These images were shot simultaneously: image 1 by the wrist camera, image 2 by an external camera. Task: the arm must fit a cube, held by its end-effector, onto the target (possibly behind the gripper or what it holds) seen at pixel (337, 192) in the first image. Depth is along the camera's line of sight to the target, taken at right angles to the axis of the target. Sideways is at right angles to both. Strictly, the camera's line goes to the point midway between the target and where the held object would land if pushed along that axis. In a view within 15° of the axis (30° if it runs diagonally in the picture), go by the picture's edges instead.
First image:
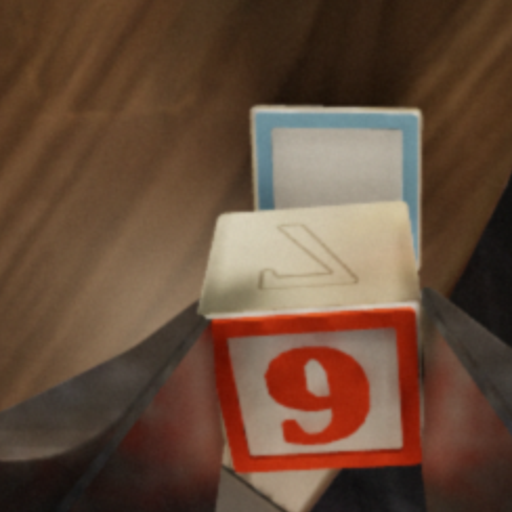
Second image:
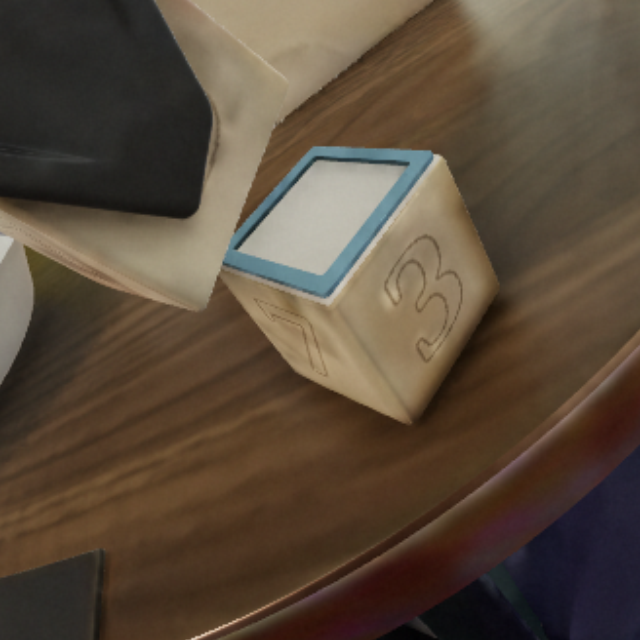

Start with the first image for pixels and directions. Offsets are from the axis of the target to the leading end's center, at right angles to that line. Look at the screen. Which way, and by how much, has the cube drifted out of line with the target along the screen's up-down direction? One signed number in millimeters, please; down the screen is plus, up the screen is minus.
+13.1 mm
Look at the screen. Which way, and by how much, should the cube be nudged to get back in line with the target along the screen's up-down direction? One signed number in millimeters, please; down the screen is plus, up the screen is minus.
-13.1 mm
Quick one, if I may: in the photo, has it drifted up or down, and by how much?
Down, 13.1 mm
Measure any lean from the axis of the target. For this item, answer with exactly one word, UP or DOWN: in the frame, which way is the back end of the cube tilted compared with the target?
DOWN
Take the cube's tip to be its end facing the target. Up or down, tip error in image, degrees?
Up 21.2°
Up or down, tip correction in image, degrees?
Down 21.2°
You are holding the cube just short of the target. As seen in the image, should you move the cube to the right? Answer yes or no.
Yes
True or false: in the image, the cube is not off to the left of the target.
False
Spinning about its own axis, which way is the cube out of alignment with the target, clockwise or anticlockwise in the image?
It's out anticlockwise.
